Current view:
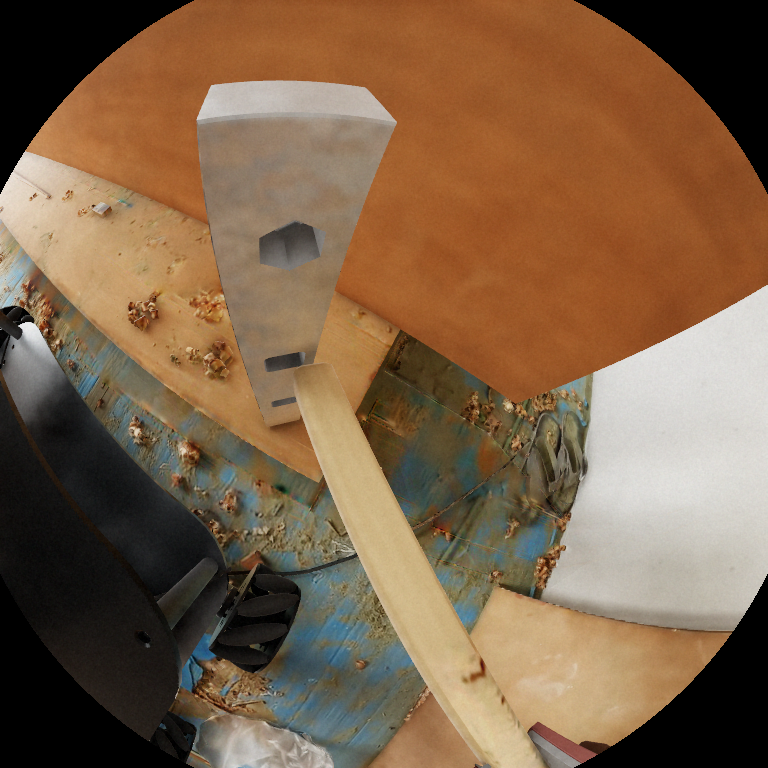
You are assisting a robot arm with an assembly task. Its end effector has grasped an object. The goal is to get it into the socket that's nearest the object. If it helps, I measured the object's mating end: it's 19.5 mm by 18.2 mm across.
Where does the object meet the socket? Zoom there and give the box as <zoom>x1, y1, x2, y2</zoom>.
<zoom>210, 310, 410, 510</zoom>
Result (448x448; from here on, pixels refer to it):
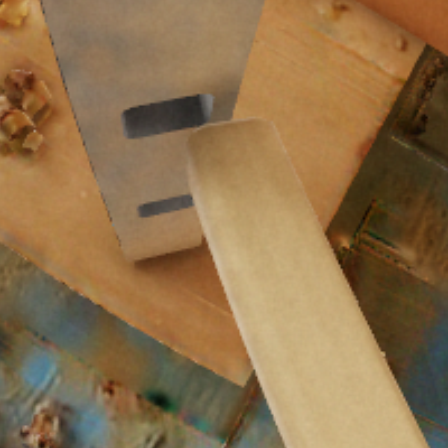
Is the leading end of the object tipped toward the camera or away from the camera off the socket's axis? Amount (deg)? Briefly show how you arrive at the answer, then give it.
If it were straight, the object would be seen about 73° from end-on
It's seen about 46° from end-on
Its tail end leans 73 - 46 = 27° toward the camera, so its leading end points away from the camera
So: Away, 27°
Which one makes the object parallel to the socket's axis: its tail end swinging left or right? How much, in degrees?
Left, 4°
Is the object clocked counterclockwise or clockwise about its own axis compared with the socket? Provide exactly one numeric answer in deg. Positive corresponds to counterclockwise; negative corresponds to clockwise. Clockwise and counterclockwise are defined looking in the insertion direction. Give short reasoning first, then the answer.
Across its leading end, its midline runs from (187, 153) to (266, 139)
Matched to the socket, that would run from (187, 155) to (266, 138)
So it's rolled about 3° clockwise
So: -3
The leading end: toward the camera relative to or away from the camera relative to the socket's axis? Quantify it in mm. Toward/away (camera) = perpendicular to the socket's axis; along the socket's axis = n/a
Away, 1.7 mm
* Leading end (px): (227, 146)
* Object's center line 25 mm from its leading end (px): (262, 234)
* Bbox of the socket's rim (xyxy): [119, 91, 215, 141]
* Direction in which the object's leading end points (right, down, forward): [-0.42, -0.69, 0.58]
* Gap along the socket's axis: 9.2 mm
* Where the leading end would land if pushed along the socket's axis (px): (217, 108)
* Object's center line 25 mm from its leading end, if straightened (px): (256, 257)
